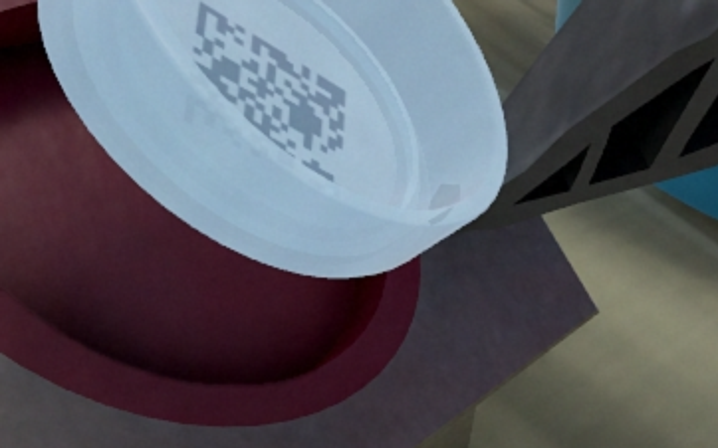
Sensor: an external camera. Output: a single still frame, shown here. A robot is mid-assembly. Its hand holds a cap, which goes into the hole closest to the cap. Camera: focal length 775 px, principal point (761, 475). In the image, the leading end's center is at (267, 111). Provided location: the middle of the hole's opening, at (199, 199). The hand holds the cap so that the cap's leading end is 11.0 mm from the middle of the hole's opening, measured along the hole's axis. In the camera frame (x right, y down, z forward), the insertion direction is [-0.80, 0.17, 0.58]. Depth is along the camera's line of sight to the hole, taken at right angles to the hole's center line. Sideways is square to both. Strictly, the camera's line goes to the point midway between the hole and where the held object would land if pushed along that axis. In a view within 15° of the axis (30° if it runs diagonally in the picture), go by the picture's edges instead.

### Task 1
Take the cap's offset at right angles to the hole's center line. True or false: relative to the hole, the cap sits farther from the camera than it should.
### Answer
True
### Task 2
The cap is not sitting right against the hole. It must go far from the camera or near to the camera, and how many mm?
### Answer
Near to the camera, by 5 mm.
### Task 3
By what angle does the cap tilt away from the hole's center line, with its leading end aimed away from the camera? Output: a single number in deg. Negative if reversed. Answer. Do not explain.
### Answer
-8
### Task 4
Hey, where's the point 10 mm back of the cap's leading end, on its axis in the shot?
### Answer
(331, 51)
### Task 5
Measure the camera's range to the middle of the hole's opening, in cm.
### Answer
9.4 cm
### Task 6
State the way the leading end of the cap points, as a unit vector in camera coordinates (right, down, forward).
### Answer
[-0.83, 0.27, 0.49]
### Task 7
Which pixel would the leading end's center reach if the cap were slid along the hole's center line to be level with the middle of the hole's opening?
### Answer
(219, 161)
